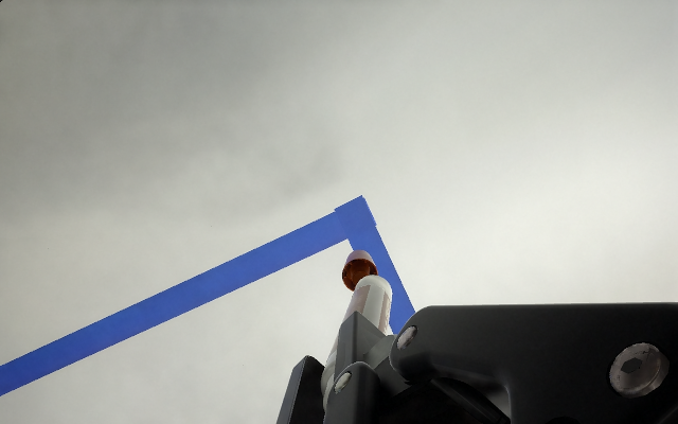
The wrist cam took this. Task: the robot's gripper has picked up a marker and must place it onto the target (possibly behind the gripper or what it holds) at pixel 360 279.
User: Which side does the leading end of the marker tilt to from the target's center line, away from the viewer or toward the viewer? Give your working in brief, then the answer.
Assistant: If it were straight, the marker would be seen about 22° from end-on
It's seen about 17° from end-on
Its tail end leans 22 - 17 = 5° toward the viewer, so its leading end points away from the viewer
So: away
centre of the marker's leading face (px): [373, 292]
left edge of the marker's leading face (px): [355, 293]
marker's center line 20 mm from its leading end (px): [370, 306]
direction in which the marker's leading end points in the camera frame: [0.15, -0.12, 0.98]
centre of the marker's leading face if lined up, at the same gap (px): [361, 292]
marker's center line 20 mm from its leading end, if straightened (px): [375, 310]
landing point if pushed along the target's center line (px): [371, 280]
